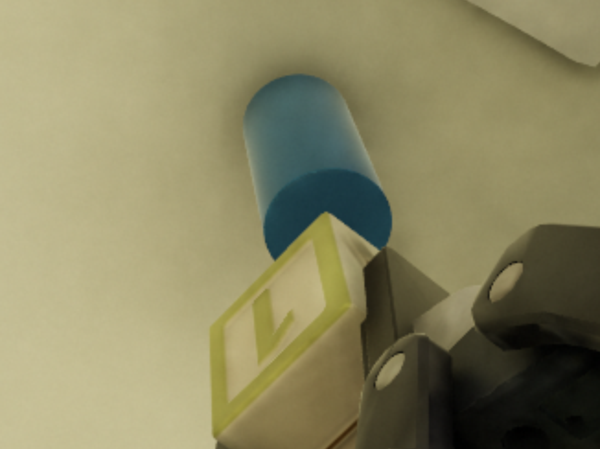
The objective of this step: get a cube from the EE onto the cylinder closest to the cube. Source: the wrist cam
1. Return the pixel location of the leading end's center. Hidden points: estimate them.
x=332, y=317

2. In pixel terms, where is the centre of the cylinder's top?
x=328, y=228

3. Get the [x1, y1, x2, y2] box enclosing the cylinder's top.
[263, 168, 393, 284]

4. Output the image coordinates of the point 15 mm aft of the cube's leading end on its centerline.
x=344, y=368

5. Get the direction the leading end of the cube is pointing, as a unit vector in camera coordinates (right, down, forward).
[-0.07, -0.41, 0.91]

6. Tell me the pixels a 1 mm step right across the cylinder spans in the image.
4.5

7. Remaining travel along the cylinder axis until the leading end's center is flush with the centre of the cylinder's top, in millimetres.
59.8 mm

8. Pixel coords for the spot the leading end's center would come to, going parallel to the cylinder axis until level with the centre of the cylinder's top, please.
x=290, y=167

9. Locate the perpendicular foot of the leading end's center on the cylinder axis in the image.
x=378, y=389

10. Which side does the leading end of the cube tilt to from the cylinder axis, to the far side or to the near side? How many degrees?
1° to the far side

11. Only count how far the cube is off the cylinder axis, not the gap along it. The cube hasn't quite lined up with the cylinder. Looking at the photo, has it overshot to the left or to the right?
It has overshot to the left.

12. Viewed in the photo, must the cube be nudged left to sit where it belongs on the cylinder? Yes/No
No

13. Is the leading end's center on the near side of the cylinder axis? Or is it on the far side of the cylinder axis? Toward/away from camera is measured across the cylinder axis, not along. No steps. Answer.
Near side

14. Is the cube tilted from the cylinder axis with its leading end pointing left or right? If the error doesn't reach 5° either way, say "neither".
neither

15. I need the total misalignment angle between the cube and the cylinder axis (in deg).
1
